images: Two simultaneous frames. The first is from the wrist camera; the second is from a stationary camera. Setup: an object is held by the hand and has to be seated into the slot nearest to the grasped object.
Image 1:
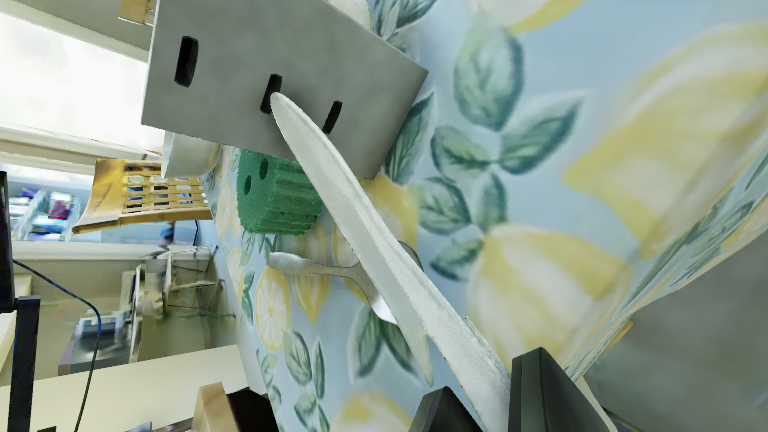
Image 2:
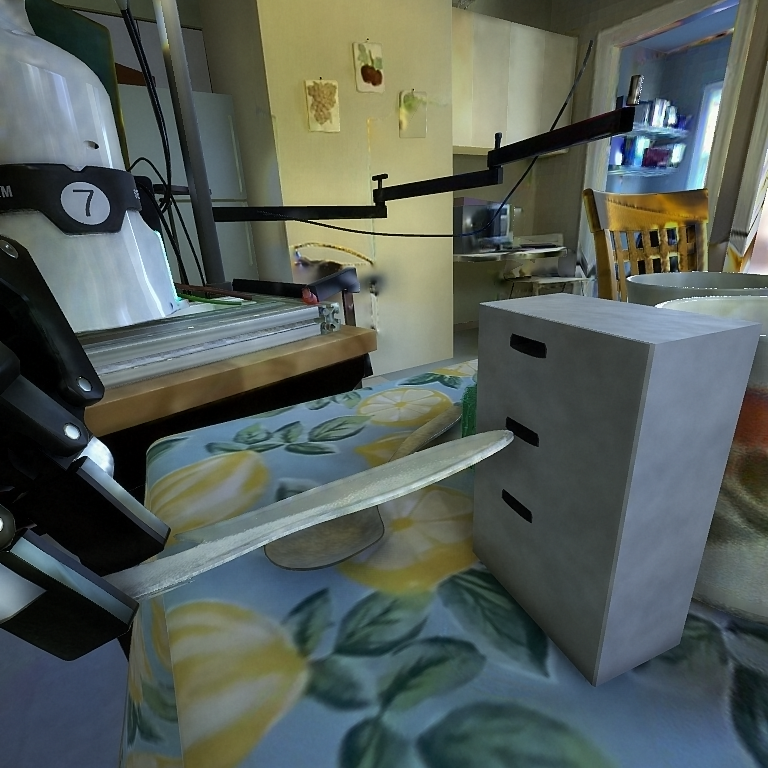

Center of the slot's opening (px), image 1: (271,94)
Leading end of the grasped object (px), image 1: (272,94)
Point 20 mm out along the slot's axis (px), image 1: (285,113)
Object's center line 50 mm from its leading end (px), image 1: (338,187)
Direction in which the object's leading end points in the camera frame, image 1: [-0.56, -0.75, 0.35]
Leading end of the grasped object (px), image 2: (512,433)
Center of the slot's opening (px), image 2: (521,431)
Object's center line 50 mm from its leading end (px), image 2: (364,490)
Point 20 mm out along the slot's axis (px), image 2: (468,445)
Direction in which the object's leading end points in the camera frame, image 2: [0.93, -0.35, 0.06]
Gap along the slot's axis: 4.4 mm
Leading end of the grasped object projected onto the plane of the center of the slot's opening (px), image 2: (523,430)
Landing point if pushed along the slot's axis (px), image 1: (269,90)
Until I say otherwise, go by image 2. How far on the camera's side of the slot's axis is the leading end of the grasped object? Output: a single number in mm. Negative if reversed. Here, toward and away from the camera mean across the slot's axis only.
+1.5
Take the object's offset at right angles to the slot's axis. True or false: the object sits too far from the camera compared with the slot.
False
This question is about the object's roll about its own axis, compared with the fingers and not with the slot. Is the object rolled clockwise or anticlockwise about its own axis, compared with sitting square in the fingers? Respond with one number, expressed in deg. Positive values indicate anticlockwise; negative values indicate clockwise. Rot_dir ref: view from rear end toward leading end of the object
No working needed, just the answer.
-1
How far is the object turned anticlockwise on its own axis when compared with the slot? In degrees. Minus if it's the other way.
-8
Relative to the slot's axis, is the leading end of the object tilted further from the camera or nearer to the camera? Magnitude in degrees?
Nearer, 18°
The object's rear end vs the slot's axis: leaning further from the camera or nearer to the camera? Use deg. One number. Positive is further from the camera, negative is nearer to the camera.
+18
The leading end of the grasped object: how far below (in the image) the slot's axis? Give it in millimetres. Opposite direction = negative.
-0.3
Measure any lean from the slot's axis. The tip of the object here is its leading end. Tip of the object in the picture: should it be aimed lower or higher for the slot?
lower
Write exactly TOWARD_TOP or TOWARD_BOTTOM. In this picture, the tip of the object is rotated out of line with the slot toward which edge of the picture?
TOWARD_TOP
